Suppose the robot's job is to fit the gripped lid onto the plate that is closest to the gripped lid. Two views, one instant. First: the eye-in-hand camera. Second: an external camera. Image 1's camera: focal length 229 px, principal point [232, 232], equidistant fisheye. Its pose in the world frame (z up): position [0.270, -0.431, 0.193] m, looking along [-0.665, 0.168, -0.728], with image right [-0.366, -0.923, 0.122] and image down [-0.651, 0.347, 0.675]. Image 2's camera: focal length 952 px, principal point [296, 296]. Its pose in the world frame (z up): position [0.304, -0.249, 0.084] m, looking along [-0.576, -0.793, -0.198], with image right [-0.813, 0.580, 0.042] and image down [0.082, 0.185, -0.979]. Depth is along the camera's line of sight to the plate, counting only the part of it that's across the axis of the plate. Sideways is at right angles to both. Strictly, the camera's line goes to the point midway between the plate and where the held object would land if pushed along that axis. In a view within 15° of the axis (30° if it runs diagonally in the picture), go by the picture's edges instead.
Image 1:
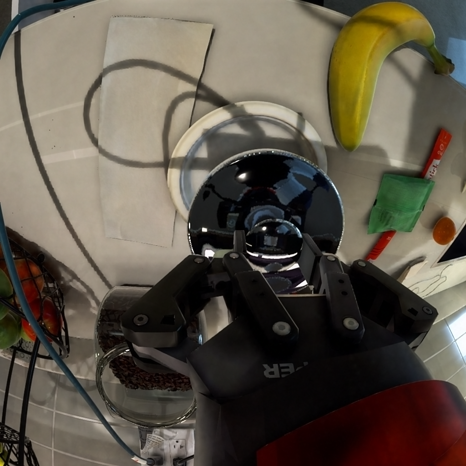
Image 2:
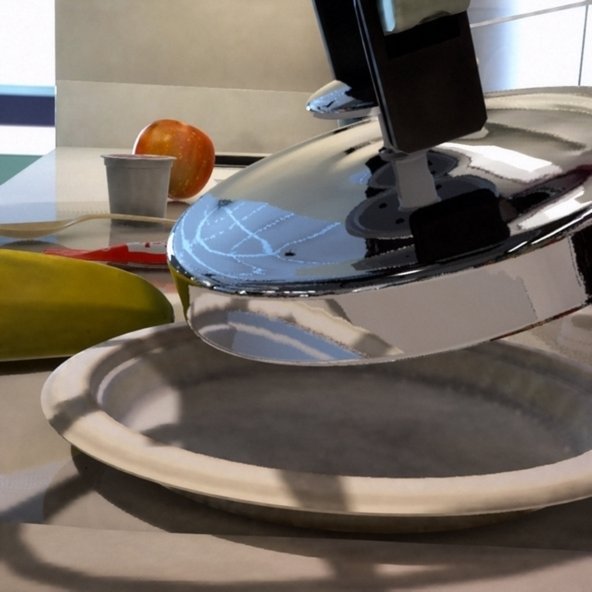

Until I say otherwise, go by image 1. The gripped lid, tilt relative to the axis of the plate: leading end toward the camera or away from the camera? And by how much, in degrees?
21° away

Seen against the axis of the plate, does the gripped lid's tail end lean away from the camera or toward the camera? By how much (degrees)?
21° toward
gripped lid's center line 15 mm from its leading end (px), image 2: [414, 185]
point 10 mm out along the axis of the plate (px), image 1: [254, 190]
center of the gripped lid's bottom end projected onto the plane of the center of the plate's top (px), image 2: [418, 368]
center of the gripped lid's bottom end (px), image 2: [427, 239]

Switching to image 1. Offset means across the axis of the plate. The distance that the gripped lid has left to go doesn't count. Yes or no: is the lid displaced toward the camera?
No
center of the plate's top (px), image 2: [349, 377]
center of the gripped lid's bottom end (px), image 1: [266, 226]
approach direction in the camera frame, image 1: [-0.12, -0.68, 0.73]
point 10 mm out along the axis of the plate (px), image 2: [351, 339]
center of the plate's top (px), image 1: [252, 184]
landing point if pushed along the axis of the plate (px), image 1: [257, 202]
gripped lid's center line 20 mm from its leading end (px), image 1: [269, 235]
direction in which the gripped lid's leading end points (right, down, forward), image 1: [0.01, -0.39, 0.92]
